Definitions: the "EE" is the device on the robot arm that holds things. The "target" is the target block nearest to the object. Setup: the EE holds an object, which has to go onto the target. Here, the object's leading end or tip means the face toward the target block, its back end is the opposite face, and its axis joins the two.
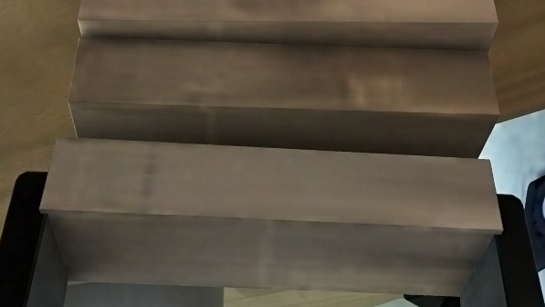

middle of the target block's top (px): (283, 146)
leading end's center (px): (272, 186)
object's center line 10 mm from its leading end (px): (271, 234)
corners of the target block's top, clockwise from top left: (65, 100), (503, 114), (466, 185), (84, 176)
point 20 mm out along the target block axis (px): (285, 245)
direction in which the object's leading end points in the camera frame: [0.00, -0.77, 0.64]
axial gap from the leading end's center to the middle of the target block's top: 6.3 mm
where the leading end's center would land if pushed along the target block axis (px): (272, 157)
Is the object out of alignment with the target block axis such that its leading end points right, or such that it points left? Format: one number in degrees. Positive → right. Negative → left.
1.1
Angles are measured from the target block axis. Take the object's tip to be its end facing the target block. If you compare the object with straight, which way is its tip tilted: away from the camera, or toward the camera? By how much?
Away from the camera, 4.2 degrees
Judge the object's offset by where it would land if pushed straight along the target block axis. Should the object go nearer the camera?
Yes
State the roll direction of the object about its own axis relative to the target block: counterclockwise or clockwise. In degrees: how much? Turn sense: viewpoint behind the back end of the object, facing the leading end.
clockwise, 0.5°
